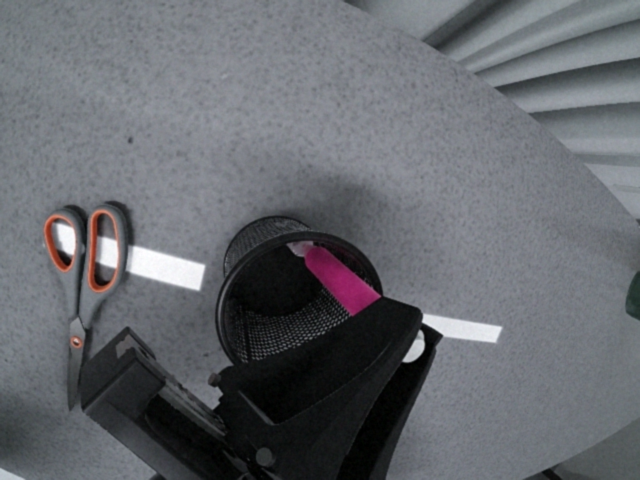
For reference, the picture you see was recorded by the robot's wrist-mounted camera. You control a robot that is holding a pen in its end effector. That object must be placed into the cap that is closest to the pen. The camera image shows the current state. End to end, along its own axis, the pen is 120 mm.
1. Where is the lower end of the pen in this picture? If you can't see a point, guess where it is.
(304, 246)
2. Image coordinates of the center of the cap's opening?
(302, 245)
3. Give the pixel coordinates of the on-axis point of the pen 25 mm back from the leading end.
(318, 259)
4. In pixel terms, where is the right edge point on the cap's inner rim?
(313, 244)
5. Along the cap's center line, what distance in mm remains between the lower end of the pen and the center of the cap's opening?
4.0 mm
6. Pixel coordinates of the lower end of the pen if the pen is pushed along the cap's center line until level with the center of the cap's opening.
(302, 244)
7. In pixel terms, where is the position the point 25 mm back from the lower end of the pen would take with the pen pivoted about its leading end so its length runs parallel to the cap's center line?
(313, 254)
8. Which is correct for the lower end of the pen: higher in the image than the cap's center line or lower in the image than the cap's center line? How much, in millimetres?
Higher, 0.2 mm
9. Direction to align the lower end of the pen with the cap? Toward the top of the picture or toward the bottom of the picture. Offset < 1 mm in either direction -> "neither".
neither
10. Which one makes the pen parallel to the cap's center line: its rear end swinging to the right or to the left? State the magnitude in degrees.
Left, 7°
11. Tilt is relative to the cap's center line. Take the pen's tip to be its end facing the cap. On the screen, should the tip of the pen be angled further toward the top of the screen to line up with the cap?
No
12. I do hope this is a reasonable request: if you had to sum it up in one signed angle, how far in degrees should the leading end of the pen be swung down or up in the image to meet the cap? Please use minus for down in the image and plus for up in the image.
-8°
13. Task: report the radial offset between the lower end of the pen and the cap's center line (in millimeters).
0.2 mm
